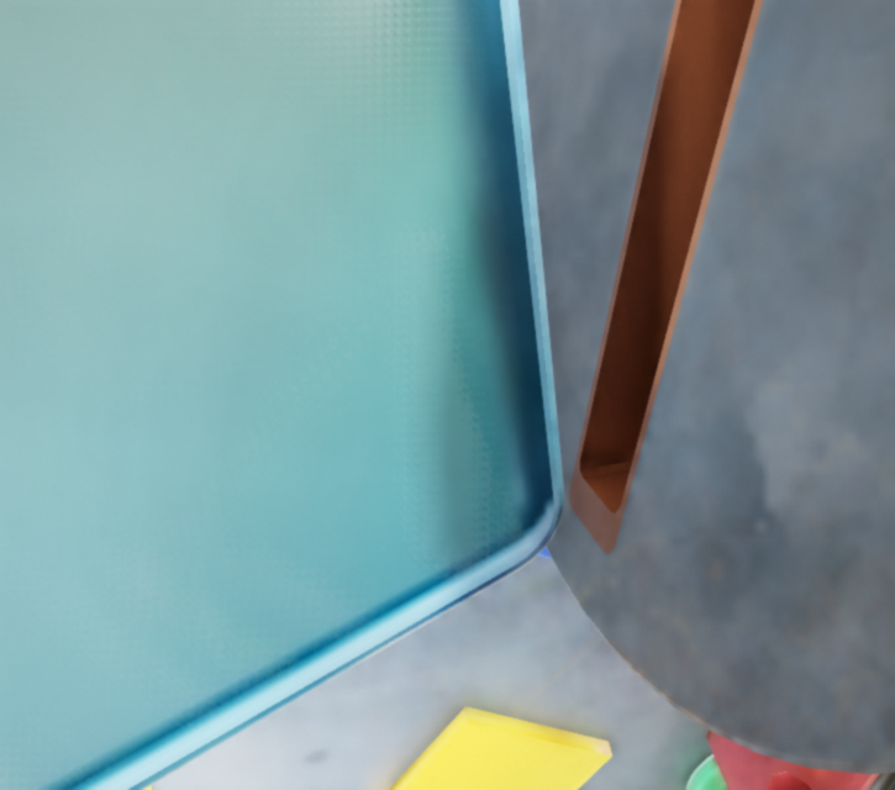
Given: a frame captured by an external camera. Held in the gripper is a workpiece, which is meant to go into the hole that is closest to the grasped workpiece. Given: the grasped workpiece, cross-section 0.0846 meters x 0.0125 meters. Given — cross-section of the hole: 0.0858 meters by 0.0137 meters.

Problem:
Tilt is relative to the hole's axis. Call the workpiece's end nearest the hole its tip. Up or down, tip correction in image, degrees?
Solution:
Down 17°
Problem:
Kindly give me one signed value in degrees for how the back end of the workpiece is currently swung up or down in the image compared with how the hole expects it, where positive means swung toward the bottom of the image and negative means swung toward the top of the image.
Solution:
+17°
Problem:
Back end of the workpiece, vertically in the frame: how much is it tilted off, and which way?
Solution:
17°, down
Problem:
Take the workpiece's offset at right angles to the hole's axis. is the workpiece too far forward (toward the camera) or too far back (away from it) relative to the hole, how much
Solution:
too far forward, 4.4 mm
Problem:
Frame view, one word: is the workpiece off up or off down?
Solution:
down
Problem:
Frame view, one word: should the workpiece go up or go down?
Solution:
up
